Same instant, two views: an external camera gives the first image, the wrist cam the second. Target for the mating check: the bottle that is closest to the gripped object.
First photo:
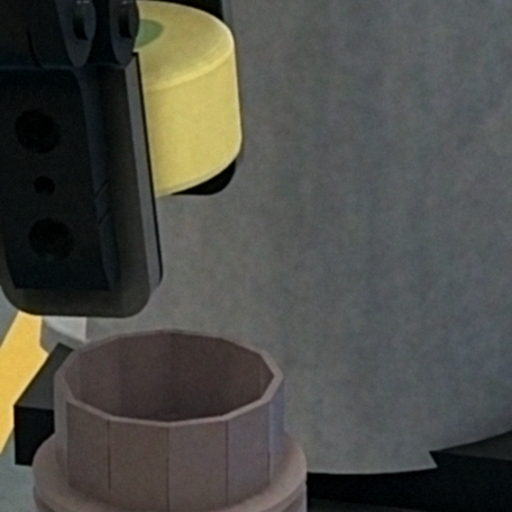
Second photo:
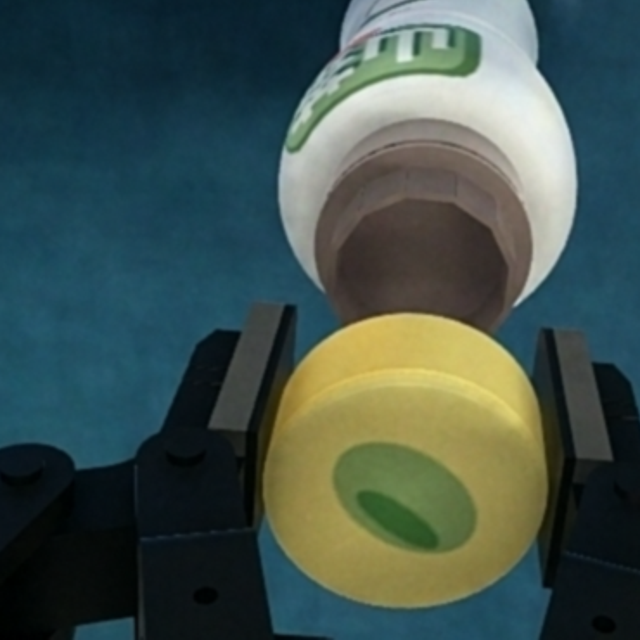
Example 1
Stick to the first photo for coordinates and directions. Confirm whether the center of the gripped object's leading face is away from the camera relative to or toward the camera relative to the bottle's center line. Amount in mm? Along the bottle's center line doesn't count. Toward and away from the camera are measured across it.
away, 2.3 mm

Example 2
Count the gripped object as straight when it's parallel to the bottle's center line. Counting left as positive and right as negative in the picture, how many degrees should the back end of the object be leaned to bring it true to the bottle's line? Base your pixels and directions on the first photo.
-4°

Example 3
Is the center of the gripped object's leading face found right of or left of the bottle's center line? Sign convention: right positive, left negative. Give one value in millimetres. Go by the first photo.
-9.0

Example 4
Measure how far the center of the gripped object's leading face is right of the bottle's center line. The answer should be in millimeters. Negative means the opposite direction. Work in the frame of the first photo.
-9.0

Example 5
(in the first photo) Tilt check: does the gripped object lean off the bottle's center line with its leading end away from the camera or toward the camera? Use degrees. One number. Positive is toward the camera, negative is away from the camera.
1
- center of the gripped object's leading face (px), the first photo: [105, 157]
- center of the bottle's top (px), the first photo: [169, 375]
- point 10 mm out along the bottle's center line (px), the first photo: [168, 315]
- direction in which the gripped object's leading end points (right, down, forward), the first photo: [0.03, 0.90, 0.44]
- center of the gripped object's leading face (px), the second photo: [410, 425]
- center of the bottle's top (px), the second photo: [420, 280]
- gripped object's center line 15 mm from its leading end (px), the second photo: [406, 485]
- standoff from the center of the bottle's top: 34.5 mm
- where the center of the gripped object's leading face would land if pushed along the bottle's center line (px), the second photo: [417, 328]
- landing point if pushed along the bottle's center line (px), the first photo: [109, 370]
